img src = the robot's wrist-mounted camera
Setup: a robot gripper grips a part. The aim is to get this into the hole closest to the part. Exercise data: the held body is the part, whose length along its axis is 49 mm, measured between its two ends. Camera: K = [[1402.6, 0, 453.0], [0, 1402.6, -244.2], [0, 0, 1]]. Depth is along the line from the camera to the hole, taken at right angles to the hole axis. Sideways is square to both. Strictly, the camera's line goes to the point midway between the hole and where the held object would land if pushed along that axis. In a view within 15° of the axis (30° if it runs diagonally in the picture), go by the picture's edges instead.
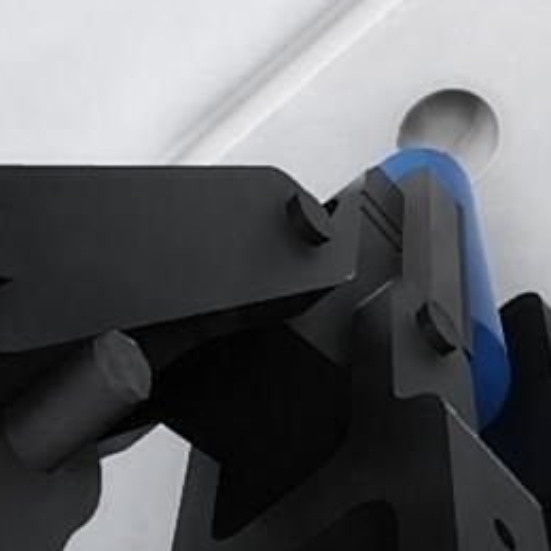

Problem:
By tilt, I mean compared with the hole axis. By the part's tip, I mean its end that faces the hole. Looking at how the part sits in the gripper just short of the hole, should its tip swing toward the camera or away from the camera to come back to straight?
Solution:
Its tip should swing 6.1° toward the camera.
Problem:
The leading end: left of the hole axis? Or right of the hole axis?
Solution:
Left
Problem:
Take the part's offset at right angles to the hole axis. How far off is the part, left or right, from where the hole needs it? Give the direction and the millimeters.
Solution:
8.4 mm left
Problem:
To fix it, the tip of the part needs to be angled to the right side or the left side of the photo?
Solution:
It needs to be angled to the left side.
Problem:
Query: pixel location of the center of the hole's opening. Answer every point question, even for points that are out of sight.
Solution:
[448, 139]
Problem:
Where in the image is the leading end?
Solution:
[418, 199]
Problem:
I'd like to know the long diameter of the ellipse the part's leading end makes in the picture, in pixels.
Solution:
110 px
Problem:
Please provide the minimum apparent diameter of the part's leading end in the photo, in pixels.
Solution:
105 px
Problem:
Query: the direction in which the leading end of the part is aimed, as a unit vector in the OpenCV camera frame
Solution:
[-0.07, -0.10, 0.99]
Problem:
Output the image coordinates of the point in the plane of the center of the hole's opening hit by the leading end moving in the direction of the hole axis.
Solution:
[391, 146]
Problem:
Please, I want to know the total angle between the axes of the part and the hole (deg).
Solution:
9.9°
